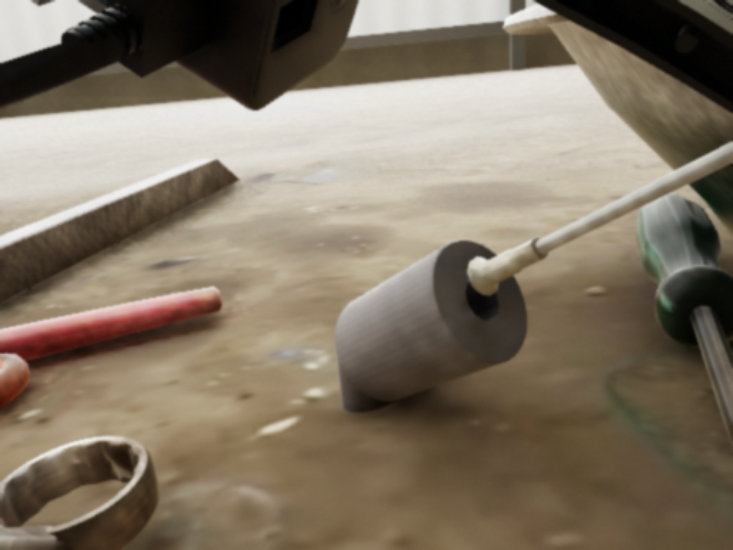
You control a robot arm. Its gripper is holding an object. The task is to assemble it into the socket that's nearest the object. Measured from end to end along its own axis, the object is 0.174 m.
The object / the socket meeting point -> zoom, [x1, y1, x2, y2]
[420, 200, 590, 370]
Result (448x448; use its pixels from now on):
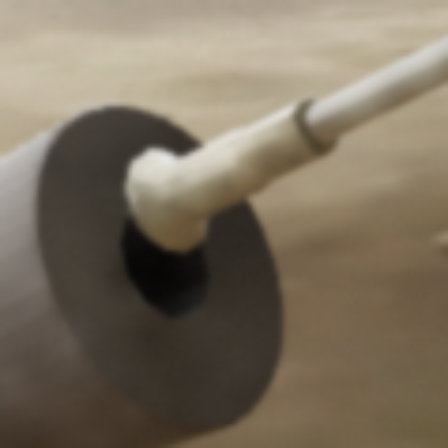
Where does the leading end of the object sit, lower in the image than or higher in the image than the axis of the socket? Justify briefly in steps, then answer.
Leading end at (152, 208), socket at (165, 261)
Gap along the axis ≈ 1.7 mm
Pushed straight in, it lands at (138, 215)
Its miss has a component of 53.0 px toward the top of the picture
Scale that way ≈ 11.47 px/mm
Offset = 53.0 / 11.47 = 4.6 mm
=> higher
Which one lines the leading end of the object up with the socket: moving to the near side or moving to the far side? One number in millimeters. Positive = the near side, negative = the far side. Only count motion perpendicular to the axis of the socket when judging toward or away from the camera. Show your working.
Leading end at (152, 208), socket at (165, 261)
Gap along the axis ≈ 1.7 mm
Pushed straight in, it lands at (138, 215)
Its miss has a component of 3.6 px to the near side
Scale that way ≈ 7.31 px/mm
Offset = 3.6 / 7.31 = 0.5 mm
=> -0.5
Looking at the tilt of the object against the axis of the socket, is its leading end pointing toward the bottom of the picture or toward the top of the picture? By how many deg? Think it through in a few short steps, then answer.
Leading end at (152, 208)
20 mm back along its center line: (333, 117)
If it were straight, that would be at (331, 116)
The difference has a component of 1.9 px toward the bottom of the picture
At about 12.9 px/mm, that's 1.9 / 12.9 = 0.1 mm
Its back end leans asin(0.1 / 20) = 0° that way
=> 0°
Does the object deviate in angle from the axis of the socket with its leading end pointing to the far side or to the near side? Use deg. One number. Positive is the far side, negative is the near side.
-1
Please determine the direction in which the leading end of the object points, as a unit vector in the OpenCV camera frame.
[-0.58, 0.36, 0.73]
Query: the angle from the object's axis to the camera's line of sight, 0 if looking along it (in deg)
52°
